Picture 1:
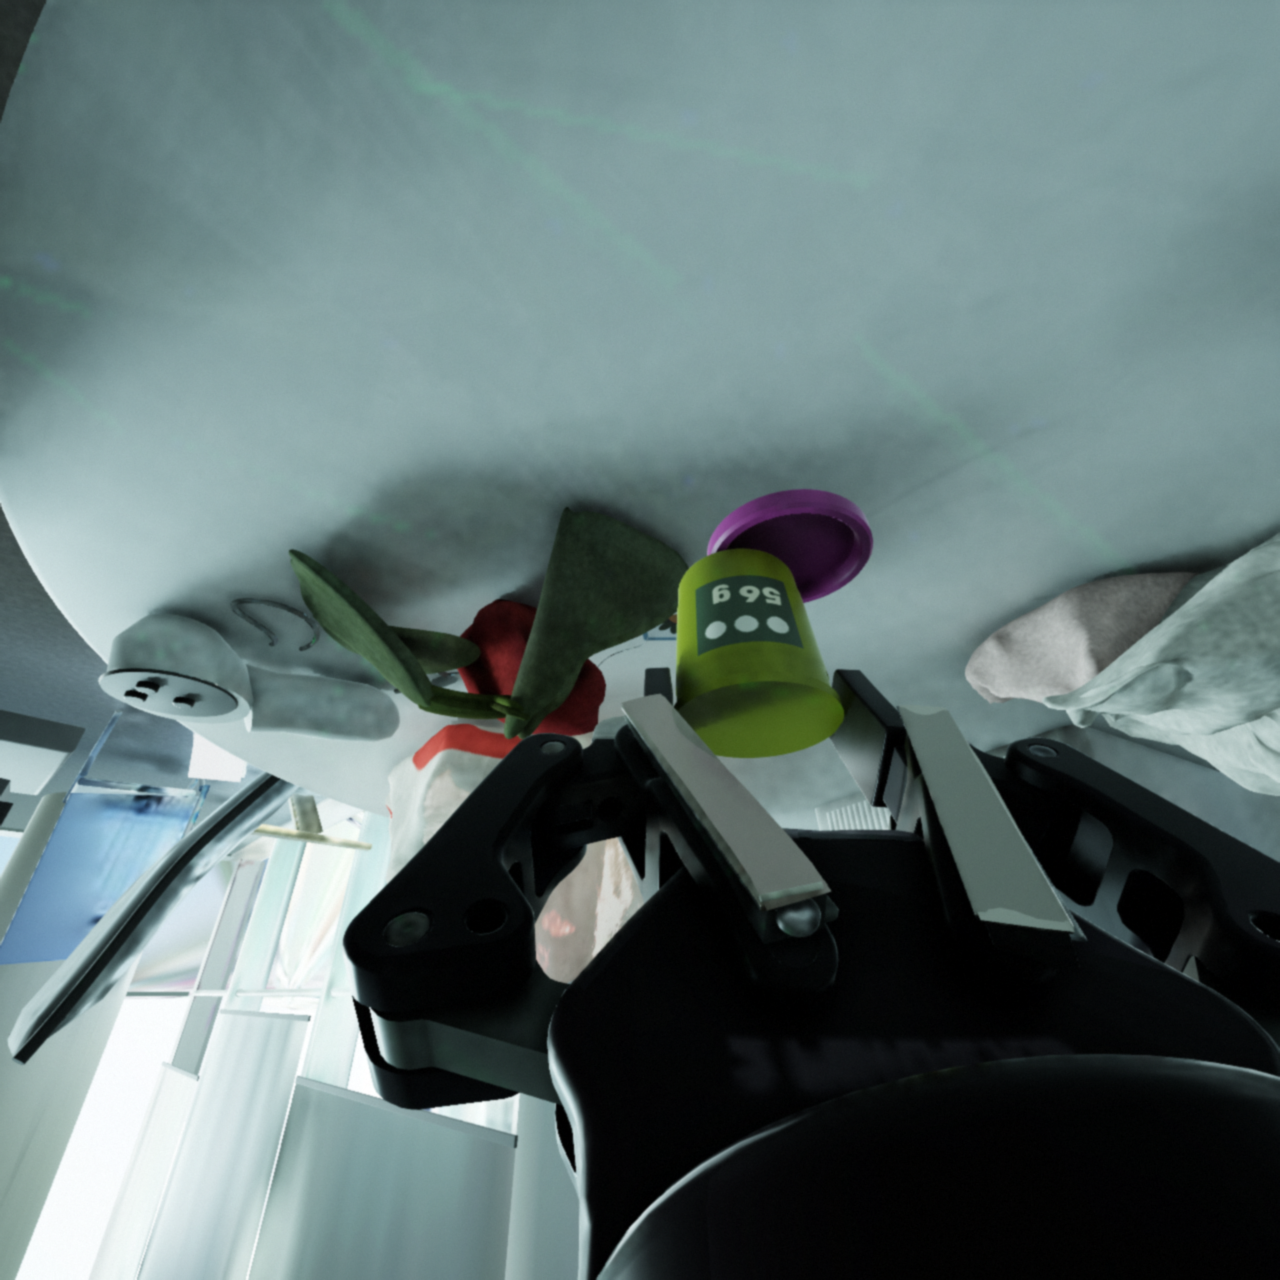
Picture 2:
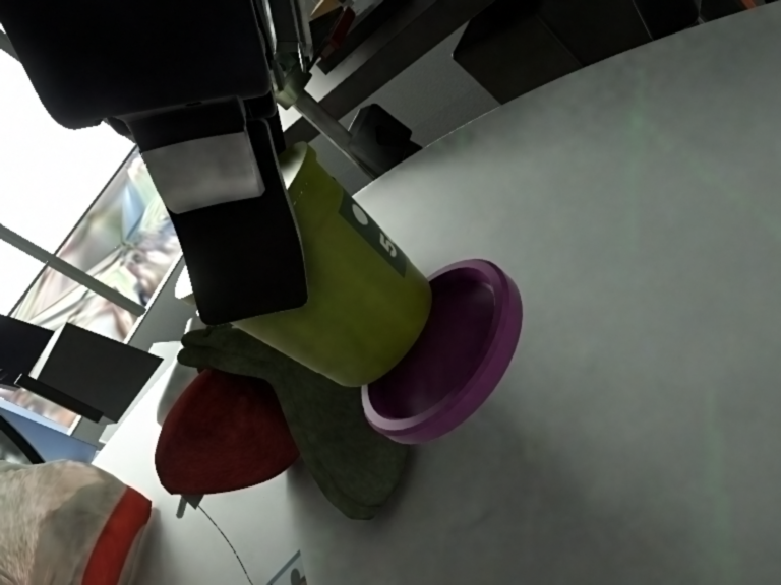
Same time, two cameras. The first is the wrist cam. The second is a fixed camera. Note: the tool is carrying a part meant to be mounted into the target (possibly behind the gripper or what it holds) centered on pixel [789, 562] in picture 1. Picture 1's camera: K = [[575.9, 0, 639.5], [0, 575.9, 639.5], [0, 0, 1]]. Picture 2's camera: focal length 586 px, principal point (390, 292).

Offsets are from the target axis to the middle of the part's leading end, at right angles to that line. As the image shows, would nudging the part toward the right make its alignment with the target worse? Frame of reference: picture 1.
No

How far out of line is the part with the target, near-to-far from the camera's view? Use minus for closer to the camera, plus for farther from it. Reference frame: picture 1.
+5.4 mm

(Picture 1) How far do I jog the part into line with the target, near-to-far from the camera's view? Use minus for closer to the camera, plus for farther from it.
-5.4 mm

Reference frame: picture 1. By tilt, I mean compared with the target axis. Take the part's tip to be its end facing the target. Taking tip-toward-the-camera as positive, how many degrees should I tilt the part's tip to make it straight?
3 degrees

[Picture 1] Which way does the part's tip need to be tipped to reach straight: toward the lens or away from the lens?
Toward the lens, by 3°.
